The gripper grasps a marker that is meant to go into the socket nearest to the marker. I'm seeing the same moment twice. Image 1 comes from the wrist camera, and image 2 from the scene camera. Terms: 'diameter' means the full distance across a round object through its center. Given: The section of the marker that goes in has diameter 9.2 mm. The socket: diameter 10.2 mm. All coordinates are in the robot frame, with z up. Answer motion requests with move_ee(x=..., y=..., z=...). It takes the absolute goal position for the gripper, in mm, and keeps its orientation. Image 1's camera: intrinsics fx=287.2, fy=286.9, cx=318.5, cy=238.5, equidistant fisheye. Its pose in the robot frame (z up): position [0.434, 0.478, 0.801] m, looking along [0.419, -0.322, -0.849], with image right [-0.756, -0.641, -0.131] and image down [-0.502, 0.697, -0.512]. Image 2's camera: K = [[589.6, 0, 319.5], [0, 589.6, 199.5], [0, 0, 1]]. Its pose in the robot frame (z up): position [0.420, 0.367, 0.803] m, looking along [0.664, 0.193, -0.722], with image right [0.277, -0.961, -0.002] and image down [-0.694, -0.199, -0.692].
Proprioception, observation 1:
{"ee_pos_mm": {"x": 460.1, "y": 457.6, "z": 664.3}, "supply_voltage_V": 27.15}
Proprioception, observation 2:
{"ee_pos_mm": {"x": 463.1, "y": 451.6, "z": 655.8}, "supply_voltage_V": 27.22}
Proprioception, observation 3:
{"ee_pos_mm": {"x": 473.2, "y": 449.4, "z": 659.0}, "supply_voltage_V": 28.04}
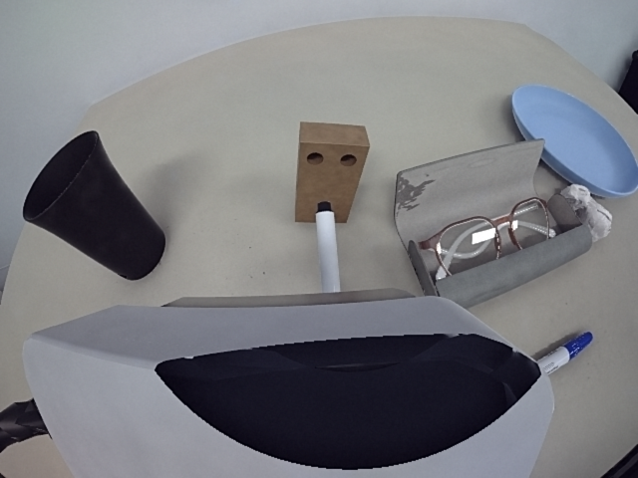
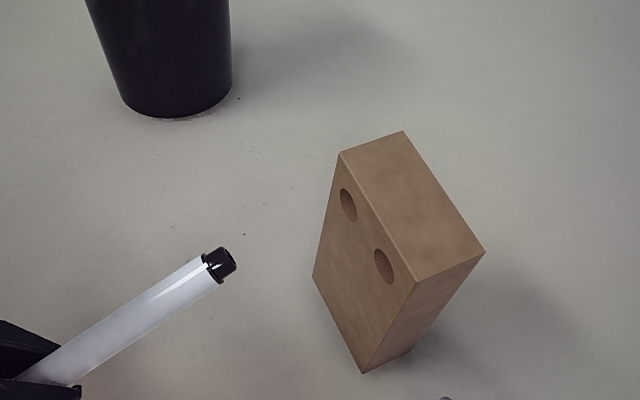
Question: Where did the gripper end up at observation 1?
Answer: {"x": 460.1, "y": 457.6, "z": 664.3}
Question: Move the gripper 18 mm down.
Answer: move_ee(x=473.2, y=449.4, z=641.0)
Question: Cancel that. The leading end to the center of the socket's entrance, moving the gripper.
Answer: move_ee(x=500.4, y=425.2, z=657.3)
